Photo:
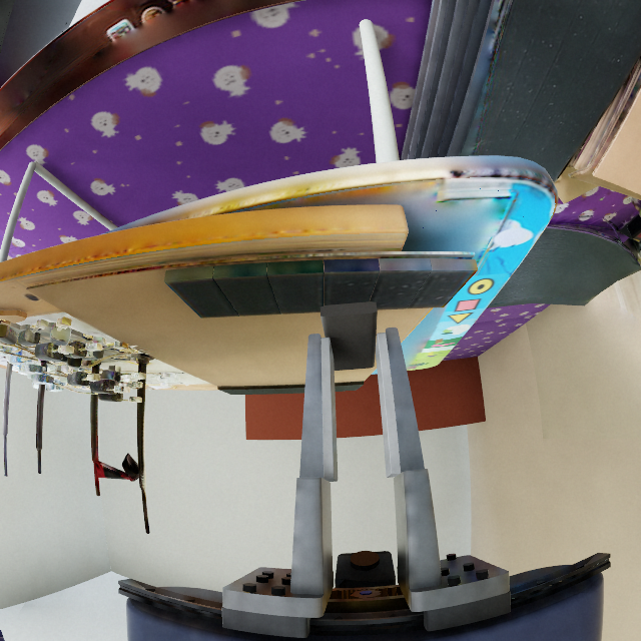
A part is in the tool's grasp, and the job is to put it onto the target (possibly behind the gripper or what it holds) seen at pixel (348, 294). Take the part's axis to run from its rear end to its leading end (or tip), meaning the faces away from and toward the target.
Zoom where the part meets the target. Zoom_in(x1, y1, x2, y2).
zoom_in(260, 220, 400, 360)
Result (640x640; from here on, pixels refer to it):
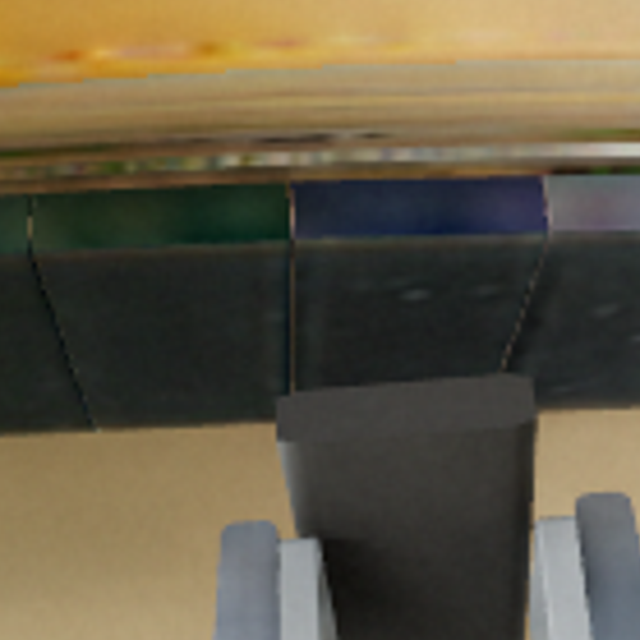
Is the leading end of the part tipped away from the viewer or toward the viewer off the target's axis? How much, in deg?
15° away
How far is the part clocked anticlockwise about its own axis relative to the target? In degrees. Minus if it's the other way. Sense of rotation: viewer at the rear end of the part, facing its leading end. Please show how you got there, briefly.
Across its leading end, its midline runs from (305, 539) to (524, 521)
Matched to the target, that would run from (304, 533) to (523, 527)
So it's rolled about 6° anticlockwise
Answer: 6
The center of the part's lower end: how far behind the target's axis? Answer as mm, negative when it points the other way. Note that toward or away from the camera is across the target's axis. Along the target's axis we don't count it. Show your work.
Leading end at (415, 530), target at (402, 339)
Gap along the axis ≈ 17.3 mm
Pushed straight on, it lands at (398, 340)
Its miss has a component of 0.2 px toward the viewer
Scale that way ≈ 4.51 px/mm
Offset = 0.2 / 4.51 = 0.0 mm
Answer: 0.0
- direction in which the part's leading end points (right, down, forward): [-0.02, -0.83, 0.56]
